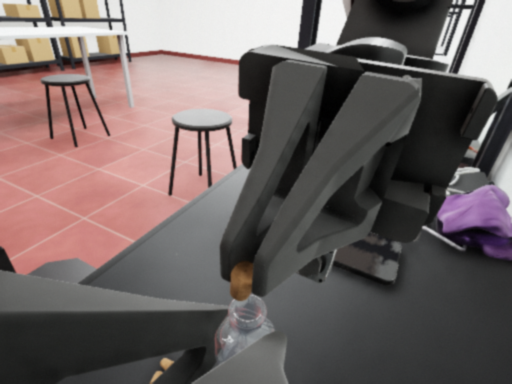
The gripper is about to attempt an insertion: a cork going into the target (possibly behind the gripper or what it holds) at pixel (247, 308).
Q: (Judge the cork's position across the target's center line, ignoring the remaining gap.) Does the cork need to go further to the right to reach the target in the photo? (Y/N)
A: Y
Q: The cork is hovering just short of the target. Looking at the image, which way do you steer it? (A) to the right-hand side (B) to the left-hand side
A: A
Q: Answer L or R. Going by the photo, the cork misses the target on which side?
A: L
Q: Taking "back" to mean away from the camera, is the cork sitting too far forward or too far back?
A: too far back
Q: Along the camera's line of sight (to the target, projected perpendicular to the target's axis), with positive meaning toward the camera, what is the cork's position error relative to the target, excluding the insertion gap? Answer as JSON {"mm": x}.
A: {"mm": -4}
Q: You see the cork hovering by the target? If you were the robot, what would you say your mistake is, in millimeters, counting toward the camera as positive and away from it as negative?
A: -4 mm
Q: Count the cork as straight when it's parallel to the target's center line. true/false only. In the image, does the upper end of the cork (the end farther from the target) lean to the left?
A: false
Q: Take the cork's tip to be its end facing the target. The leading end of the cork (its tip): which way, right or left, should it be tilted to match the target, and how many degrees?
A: Right, 12°
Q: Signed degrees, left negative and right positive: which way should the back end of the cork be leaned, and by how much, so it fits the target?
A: -12°
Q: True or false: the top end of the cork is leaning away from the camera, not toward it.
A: False
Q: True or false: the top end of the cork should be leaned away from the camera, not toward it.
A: True
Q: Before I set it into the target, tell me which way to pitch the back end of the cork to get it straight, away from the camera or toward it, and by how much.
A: Away from the camera by 4°
